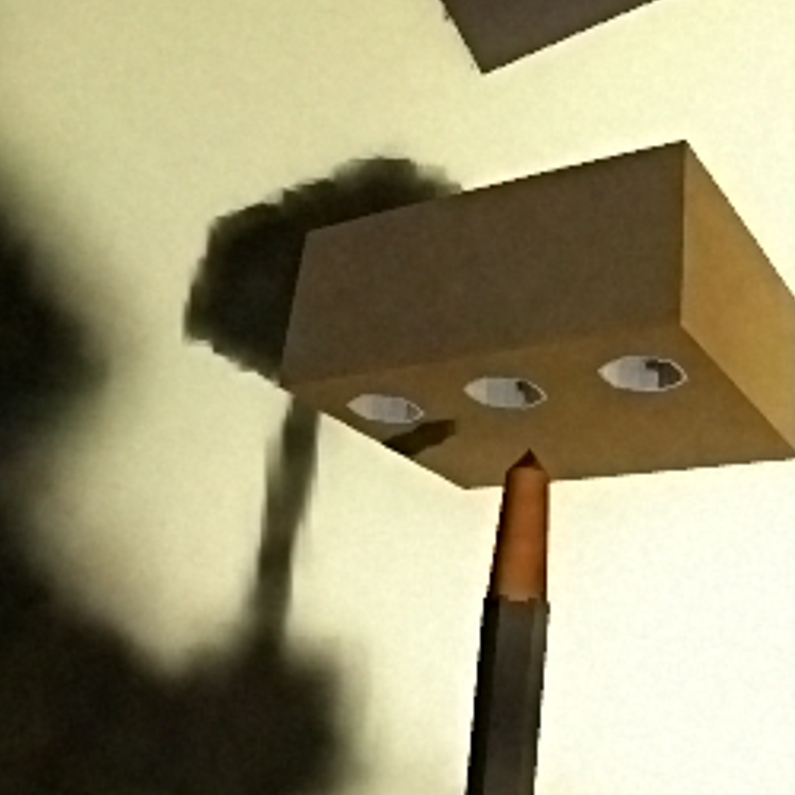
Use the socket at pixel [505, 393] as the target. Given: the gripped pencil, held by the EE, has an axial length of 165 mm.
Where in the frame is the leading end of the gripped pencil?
(529, 449)
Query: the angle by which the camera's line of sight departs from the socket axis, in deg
68
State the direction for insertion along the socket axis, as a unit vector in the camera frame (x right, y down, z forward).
[0.09, -0.92, 0.38]
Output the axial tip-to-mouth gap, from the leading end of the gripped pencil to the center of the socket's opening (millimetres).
9.1
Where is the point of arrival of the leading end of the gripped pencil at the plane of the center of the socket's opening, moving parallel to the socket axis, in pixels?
(536, 378)
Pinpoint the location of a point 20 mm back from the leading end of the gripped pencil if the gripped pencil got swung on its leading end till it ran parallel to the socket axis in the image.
(514, 614)
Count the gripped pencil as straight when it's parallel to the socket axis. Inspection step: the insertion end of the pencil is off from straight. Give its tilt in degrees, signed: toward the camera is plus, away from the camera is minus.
5°
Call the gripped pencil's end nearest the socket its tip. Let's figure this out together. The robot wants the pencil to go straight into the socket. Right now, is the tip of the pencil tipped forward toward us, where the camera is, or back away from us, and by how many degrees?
Forward toward us, 5 degrees.
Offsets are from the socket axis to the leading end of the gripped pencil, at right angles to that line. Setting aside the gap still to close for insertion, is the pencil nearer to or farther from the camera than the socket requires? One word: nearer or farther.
nearer
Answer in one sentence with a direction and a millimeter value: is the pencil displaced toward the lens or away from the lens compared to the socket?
It is displaced 5.9 mm toward the lens.
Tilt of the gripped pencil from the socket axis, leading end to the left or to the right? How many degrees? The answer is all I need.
0 degrees
